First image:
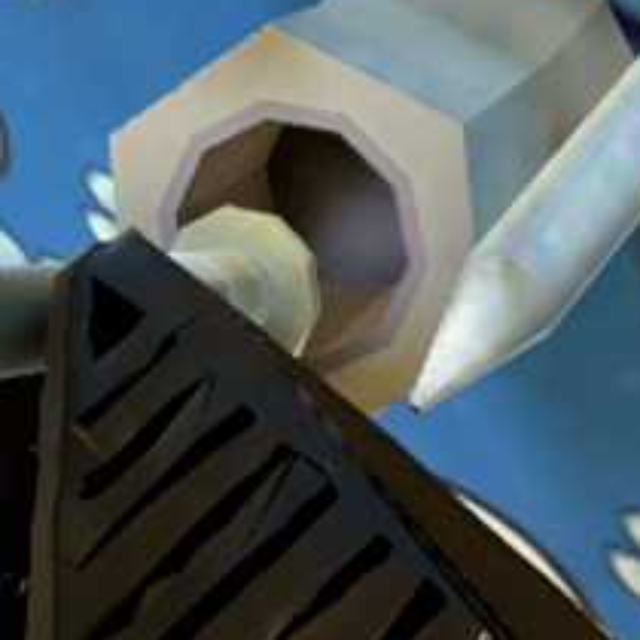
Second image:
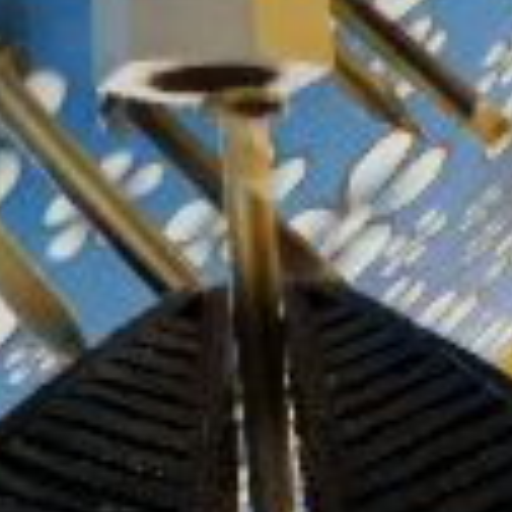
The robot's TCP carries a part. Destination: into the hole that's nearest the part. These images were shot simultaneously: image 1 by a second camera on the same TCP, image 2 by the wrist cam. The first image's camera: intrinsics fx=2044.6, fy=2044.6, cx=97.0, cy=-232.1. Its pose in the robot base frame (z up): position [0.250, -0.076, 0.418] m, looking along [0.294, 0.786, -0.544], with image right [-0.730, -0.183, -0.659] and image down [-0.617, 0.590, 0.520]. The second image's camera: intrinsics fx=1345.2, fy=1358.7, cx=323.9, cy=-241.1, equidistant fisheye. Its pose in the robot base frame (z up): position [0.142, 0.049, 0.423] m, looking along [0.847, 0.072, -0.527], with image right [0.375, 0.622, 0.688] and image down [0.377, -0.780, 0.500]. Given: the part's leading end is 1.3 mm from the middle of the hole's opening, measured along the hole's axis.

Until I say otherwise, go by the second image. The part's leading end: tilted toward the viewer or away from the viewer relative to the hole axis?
Toward
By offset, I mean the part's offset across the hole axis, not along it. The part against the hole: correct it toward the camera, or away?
away
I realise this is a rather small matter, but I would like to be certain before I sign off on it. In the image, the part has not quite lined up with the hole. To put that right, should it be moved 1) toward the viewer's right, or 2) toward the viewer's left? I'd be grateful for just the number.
2
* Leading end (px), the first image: [253, 289]
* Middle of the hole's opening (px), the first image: [289, 238]
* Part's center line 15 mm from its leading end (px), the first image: [142, 304]
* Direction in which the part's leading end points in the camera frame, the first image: [0.43, 0.18, 0.88]
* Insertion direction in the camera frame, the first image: [0.36, 0.02, 0.93]
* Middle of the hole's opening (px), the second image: [212, 80]
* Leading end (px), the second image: [240, 88]
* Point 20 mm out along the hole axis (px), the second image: [224, 283]
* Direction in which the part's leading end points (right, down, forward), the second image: [-0.08, -0.96, 0.27]
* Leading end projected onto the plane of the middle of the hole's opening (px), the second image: [239, 75]
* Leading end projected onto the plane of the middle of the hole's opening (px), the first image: [260, 284]
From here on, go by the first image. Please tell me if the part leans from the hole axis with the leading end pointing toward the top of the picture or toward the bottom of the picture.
Down
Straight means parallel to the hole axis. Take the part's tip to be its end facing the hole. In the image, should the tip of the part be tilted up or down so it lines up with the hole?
up
